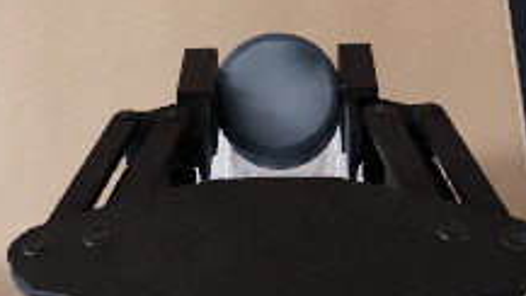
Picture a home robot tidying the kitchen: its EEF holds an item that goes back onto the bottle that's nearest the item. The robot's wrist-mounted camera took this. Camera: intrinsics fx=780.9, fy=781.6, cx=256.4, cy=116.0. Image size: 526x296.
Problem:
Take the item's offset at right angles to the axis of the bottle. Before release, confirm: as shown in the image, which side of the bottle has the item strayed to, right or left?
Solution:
Right
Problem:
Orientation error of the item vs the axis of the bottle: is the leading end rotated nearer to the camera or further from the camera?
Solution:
further
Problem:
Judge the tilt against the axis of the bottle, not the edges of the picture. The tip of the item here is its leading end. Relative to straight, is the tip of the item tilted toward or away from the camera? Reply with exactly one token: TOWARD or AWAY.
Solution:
AWAY
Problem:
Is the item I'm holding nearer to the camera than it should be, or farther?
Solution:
It's farther than it should be.
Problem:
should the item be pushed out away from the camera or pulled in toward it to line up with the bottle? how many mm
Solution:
pulled in toward the camera, 8 mm
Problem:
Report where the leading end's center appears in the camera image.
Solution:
(279, 109)
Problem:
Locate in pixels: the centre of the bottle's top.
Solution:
(277, 146)
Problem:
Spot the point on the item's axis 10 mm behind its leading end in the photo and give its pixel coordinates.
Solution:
(277, 100)
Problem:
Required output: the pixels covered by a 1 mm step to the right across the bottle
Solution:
3.9
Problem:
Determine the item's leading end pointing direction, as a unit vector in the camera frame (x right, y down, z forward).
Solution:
[0.07, 0.21, 0.98]
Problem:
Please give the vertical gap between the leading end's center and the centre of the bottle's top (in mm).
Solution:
6
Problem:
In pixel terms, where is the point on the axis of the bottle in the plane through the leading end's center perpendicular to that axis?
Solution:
(276, 139)
